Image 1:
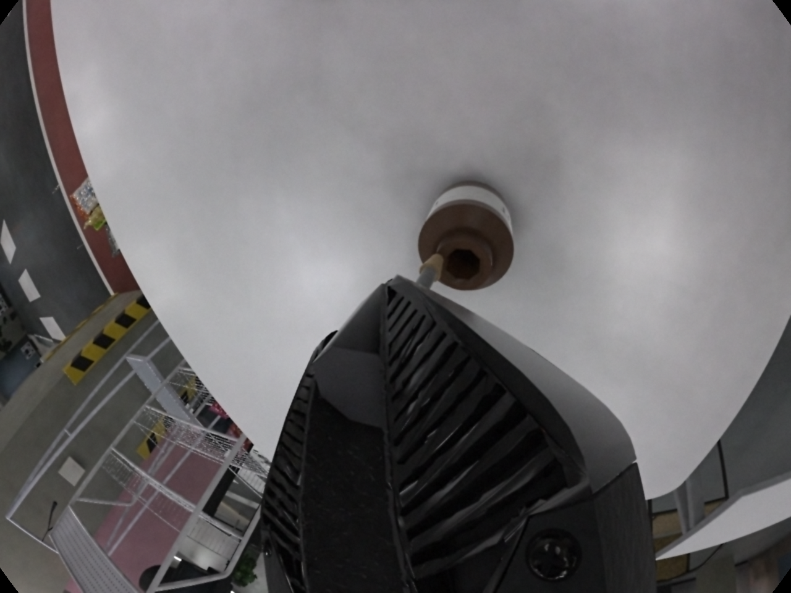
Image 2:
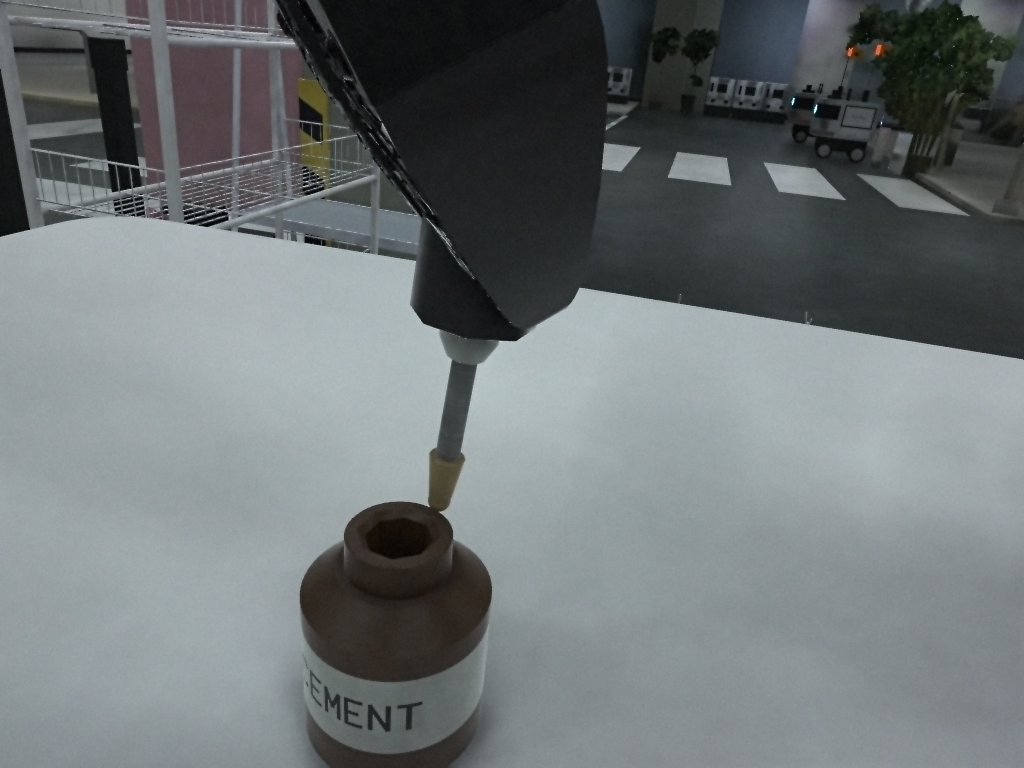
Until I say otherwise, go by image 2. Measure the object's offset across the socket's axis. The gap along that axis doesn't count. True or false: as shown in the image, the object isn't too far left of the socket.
True
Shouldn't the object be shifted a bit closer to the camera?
Yes
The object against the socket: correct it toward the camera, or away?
toward the camera
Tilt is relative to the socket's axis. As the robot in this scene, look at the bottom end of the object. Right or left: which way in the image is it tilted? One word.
left
